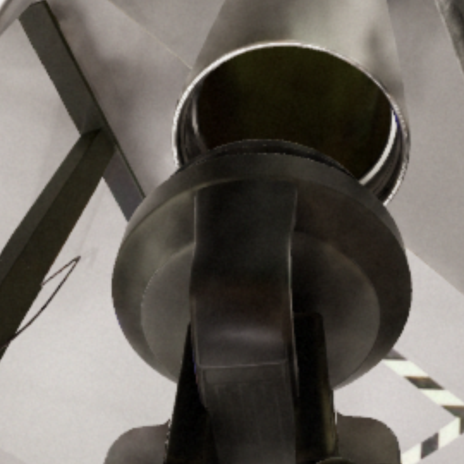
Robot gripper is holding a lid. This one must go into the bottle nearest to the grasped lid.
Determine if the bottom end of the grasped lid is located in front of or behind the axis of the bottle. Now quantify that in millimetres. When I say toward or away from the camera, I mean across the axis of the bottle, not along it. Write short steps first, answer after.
Leading end at (265, 230), bottle at (288, 151)
Gap along the axis ≈ 24.5 mm
Pushed straight in, it lands at (273, 183)
Its miss has a component of 34.3 px away from the viewer
Scale that way ≈ 2.71 px/mm
Offset = 34.3 / 2.71 = 12.7 mm
Final answer: Behind, 12.7 mm
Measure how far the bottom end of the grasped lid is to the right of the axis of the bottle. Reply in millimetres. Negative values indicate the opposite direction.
-3.4
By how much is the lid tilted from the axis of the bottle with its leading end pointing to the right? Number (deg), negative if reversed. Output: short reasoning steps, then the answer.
Leading end at (265, 230)
50 mm back along its center line: (258, 367)
If it were straight, that would be at (242, 365)
The difference has a component of 16.0 px to the right
At about 4.48 px/mm, that's 16.0 / 4.48 = 3.6 mm
Its tail end leans asin(3.6 / 50) = 4° that way, so its leading end points to the left
Final answer: -4
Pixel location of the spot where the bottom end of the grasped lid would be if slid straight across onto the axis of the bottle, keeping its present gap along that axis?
(282, 195)
